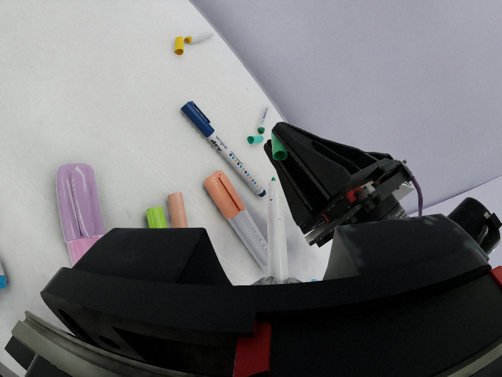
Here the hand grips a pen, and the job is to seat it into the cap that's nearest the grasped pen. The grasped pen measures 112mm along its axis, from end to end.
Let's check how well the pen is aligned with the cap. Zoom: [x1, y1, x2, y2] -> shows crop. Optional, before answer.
[220, 140, 320, 240]
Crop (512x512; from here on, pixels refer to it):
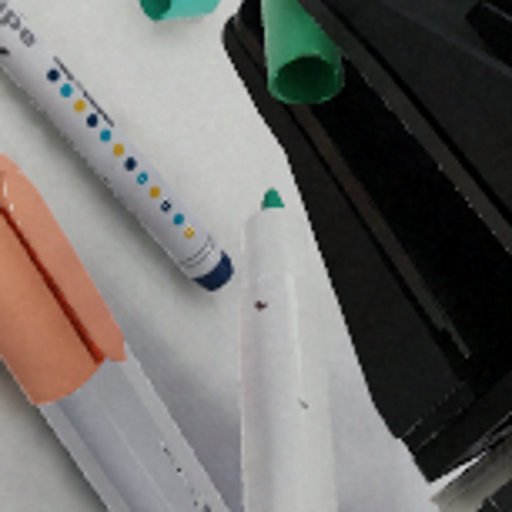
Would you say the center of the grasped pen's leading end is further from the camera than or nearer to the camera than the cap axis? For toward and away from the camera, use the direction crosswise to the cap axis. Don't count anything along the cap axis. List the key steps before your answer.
Leading end at [271, 189], cap at [306, 80]
Gap along the axis ≈ 20.8 mm
Pushed straight in, it lands at [264, 91]
Its miss has a component of 7.4 px further from the camera
Scale that way ≈ 4.51 px/mm
Offset = 7.4 / 4.51 = 1.6 mm
Answer: Further
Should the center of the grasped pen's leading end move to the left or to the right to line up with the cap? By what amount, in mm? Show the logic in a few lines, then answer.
Leading end at [271, 189], cap at [306, 80]
Gap along the axis ≈ 20.8 mm
Pushed straight in, it lands at [264, 91]
Its miss has a component of 43.5 px to the left
Scale that way ≈ 6.25 px/mm
Offset = 43.5 / 6.25 = 7.0 mm
Answer: 7.0 mm right
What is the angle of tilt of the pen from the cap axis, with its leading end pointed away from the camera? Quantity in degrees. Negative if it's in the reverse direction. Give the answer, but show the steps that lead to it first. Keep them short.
Leading end at [271, 189]
30 mm back along its center line: [283, 371]
If it were straight, that would be at [283, 360]
The difference has a component of 12.1 px further from the camera
At about 4.0 px/mm, that's 12.1 / 4.0 = 3.0 mm
Its tail end leans asin(3.0 / 30) = 6° that way, so its leading end points nearer to the camera
Answer: -6
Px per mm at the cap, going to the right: 6.3
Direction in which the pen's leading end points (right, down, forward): [0.00, -0.84, 0.54]
